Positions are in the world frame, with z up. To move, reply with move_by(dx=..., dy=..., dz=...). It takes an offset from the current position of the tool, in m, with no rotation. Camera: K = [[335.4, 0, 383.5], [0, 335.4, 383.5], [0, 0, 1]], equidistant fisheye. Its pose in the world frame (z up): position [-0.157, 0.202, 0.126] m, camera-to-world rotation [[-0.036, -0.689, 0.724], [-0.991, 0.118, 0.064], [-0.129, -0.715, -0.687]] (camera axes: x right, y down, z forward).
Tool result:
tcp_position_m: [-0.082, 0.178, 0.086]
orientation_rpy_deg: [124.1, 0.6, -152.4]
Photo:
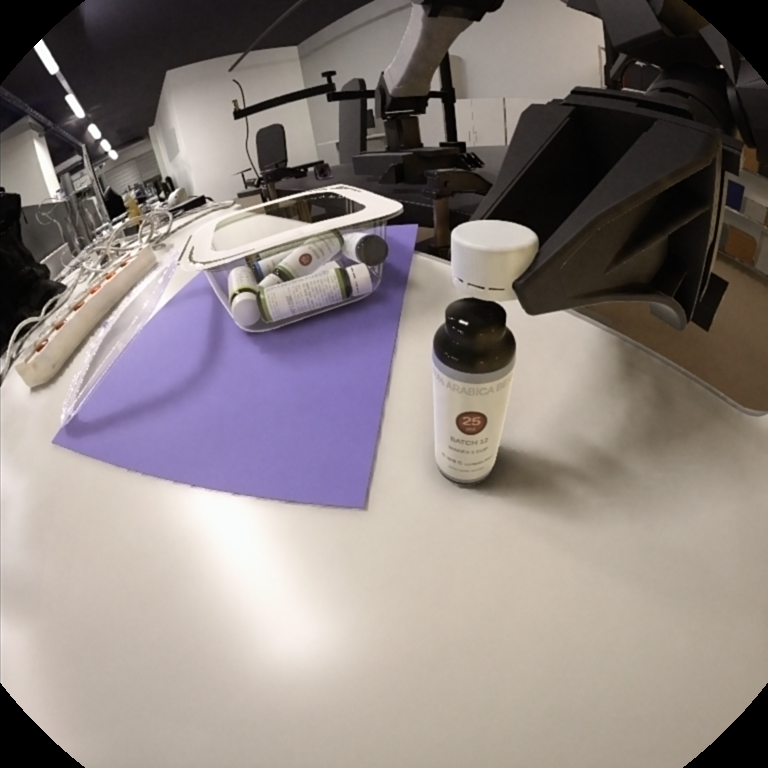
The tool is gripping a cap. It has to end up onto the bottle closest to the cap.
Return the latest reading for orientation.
[124.1, 0.6, -152.4]
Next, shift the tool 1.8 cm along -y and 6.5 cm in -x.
move_by(dx=-0.065, dy=-0.018, dz=0.000)
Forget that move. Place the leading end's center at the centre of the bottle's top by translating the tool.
move_by(dx=-0.003, dy=0.005, dz=-0.007)
